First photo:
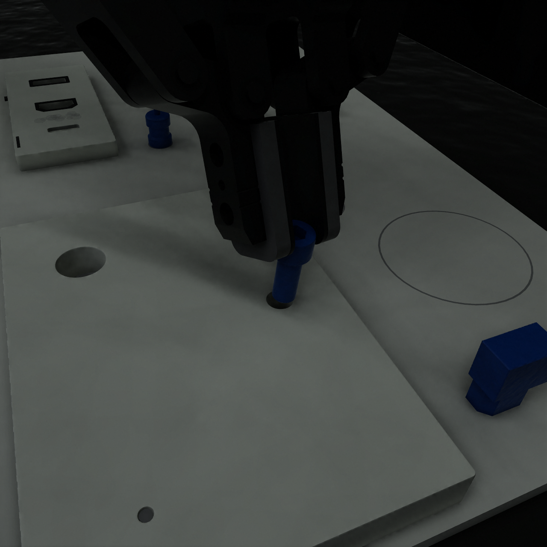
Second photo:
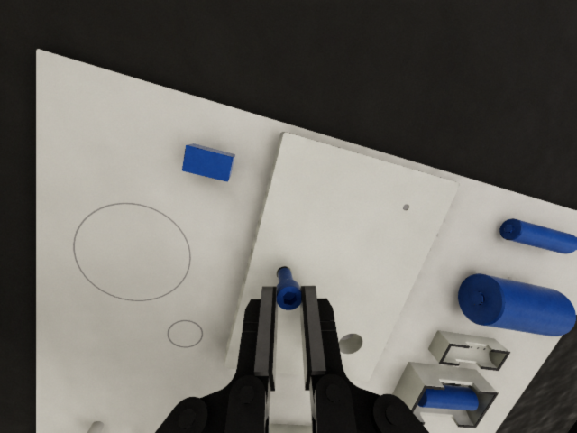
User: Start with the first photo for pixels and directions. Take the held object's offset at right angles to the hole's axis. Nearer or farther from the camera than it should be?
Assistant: nearer
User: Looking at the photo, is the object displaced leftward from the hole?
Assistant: No
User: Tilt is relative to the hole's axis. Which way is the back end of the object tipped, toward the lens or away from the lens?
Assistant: Toward the lens
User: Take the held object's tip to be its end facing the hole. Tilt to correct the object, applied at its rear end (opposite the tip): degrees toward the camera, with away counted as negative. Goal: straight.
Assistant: -4°
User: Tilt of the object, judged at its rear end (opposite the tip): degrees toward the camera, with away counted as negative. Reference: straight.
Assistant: 4°
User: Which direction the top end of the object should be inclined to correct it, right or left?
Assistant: It should be inclined to the left.
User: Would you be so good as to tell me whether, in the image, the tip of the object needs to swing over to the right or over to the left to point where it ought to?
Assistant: It needs to swing 5° over to the right.
